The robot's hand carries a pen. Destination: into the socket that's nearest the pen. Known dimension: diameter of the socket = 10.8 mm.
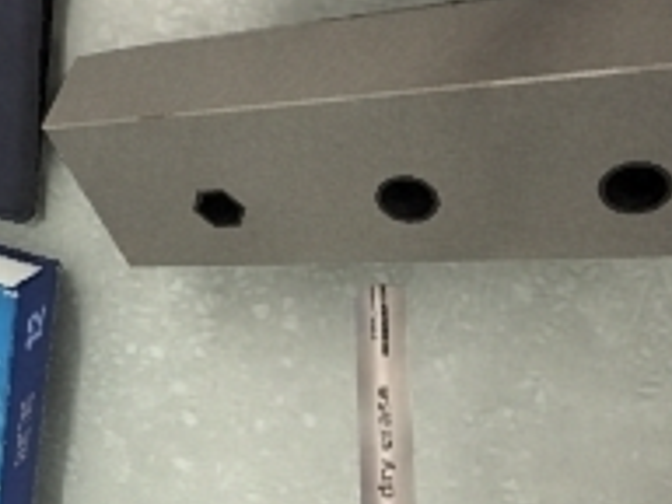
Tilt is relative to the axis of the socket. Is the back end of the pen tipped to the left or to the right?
right

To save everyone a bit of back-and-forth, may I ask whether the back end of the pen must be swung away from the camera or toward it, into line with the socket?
Toward

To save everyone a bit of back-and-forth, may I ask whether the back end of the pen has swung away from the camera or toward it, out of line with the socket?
Away

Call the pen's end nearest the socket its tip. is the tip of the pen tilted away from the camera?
no

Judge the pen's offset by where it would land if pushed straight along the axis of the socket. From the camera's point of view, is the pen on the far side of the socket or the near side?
The far side

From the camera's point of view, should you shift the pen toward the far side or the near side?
The near side
